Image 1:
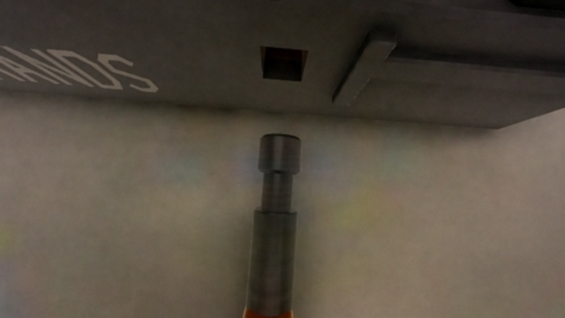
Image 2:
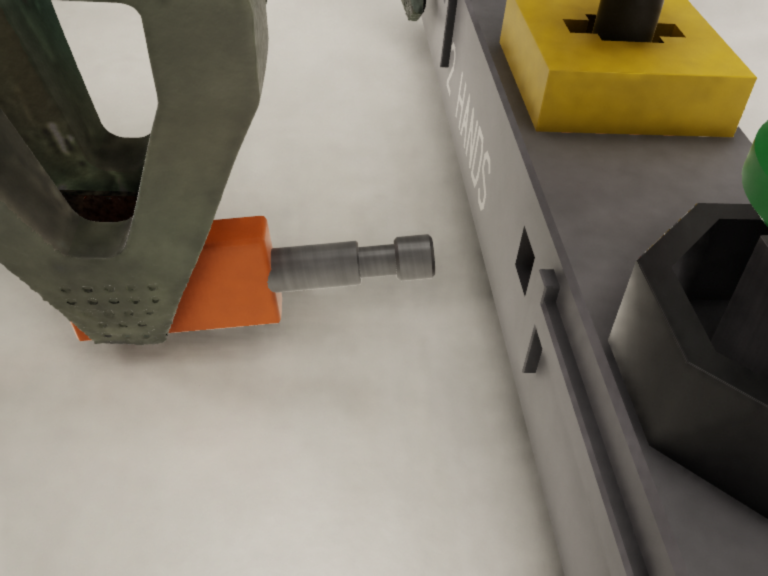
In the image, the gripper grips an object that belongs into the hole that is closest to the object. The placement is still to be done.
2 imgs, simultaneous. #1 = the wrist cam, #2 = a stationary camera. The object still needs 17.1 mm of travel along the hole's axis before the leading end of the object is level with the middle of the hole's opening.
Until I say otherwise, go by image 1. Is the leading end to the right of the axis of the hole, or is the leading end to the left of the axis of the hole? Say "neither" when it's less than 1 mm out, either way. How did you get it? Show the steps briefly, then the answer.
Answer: Leading end at (281, 137), hole at (283, 65)
Gap along the axis ≈ 17.1 mm
Pushed straight in, it lands at (286, 60)
Its miss has a component of 2.7 px right
Scale that way ≈ 4.66 px/mm
Offset = 2.7 / 4.66 = 0.6 mm
=> neither
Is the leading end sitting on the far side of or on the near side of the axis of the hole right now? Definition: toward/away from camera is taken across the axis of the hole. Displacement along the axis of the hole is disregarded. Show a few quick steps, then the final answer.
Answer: Image 1: leading end at (281, 137), hole at (283, 65)
Image 2: leading end at (433, 255), hole at (524, 261)
Let g be the gap along the axis, d the offset away from image 1's camera, and s the offset to the right in image 1
s ≈ 0.6 mm
In image 1 it looks 12.1 mm out along the axis: 0.76 g + 0.65 d - 0.01 s = 12.1
In image 2 it looks -0.8 mm across the axis (down is positive): 0.79 d + 0.62 s = -0.8
Solving: g = 17.2 mm, d = -1.5 mm
=> near side
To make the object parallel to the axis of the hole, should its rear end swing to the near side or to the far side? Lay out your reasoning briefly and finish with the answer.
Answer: If it were straight, the object would be seen about 70° from end-on
It's seen about 78° from end-on
Its rear end leans 78 - 70 = 8° to the far side, so its leading end points to the near side
=> near side
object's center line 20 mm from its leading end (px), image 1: (273, 248)
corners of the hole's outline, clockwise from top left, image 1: (259, 45), (308, 50), (301, 81), (262, 78)
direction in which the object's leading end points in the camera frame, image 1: [0.07, -0.99, 0.10]
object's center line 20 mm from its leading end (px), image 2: (321, 266)
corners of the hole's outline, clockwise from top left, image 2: (524, 224), (535, 257), (525, 297), (515, 264)
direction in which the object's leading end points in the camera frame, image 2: [1.00, -0.09, 0.00]
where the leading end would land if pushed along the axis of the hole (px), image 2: (526, 256)
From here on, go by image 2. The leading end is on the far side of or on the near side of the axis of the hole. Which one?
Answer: near side
